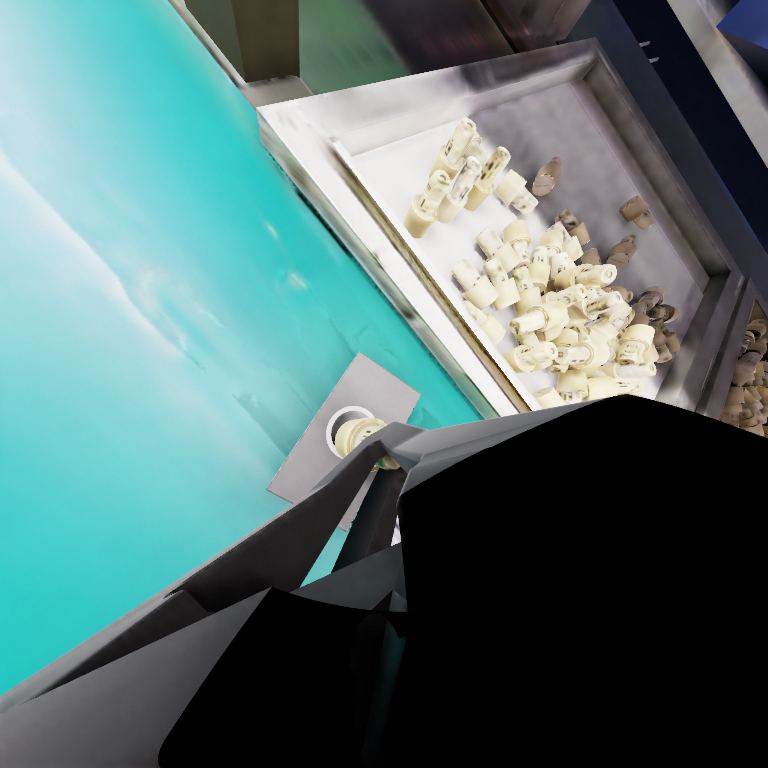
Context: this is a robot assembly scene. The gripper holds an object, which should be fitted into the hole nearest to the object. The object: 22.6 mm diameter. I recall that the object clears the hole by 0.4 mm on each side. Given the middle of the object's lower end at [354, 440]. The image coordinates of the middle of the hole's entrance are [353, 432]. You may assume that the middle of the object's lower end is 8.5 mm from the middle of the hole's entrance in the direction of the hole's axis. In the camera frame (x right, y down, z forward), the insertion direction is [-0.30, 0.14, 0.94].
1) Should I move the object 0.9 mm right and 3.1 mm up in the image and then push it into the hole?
Not yet. Tilt the object's tail end 11.3° left, pivoting on its leading end. Then make that move, and slide it straight in.
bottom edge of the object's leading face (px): [353, 461]
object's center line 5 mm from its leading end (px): [357, 441]
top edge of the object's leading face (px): [354, 419]
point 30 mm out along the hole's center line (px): [365, 436]
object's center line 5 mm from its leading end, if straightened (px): [355, 441]
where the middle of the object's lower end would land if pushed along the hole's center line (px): [351, 438]
